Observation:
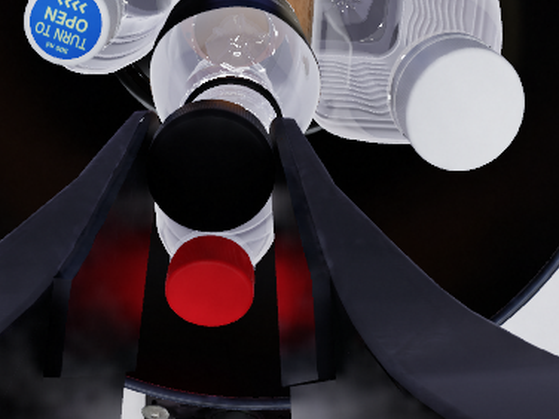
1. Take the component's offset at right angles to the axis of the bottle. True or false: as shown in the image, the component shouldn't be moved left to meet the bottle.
True

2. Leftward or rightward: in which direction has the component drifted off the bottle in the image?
Leftward

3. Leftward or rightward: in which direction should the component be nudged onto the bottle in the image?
Rightward

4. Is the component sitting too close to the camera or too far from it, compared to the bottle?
Too close

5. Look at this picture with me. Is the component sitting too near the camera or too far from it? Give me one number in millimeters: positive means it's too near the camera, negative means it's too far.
+2.3 mm

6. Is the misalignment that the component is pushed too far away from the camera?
No

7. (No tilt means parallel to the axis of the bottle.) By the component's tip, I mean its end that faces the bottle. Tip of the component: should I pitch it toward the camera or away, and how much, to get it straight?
Toward, 8°

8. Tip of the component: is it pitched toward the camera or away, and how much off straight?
Away, 8°

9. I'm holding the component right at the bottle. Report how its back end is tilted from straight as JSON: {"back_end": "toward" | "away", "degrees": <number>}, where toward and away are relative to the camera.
{"back_end": "toward", "degrees": 8}
